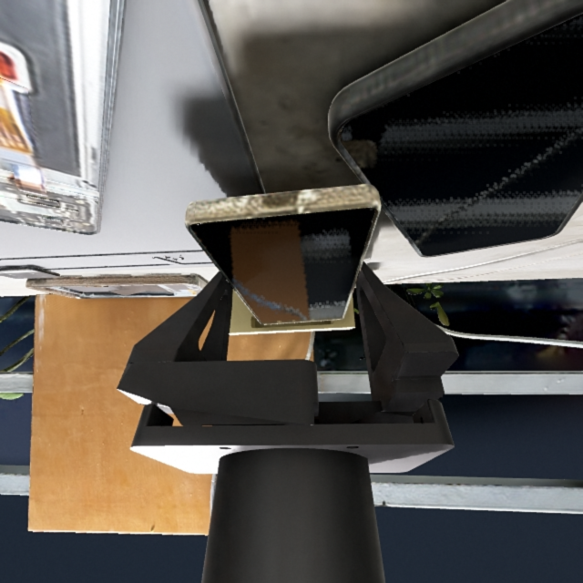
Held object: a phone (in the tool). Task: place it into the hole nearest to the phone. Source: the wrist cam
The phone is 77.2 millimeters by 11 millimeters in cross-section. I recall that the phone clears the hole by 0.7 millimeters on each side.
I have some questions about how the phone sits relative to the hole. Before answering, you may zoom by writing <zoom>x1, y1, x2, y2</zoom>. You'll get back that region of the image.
<zoom>200, 130, 460, 390</zoom>
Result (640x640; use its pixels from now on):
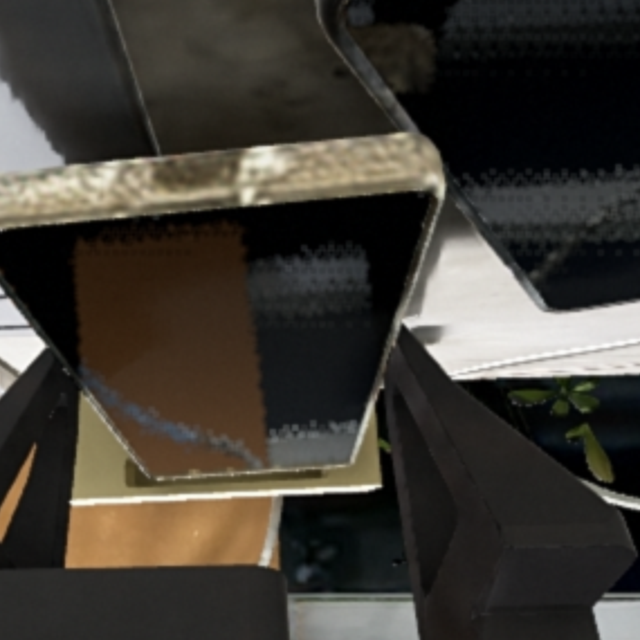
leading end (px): [249, 460]
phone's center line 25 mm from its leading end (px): [246, 441]
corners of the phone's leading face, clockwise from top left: [153, 454], [346, 440], [349, 467], [153, 480]
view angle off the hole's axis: 5°
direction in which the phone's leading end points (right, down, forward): [0.08, 0.34, 0.94]
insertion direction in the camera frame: [0.03, 0.18, 0.98]
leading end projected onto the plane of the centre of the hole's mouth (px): [249, 462]
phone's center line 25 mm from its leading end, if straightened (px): [250, 454]
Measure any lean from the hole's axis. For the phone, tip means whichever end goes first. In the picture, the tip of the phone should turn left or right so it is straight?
left
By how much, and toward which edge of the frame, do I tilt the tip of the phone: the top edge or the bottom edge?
10° toward the top edge
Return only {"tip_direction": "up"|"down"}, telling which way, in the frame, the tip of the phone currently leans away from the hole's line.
{"tip_direction": "down"}
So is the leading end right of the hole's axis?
yes
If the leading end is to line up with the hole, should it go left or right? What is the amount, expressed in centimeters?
0.9 cm left
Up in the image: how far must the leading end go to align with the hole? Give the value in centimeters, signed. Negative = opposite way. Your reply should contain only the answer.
-0.2
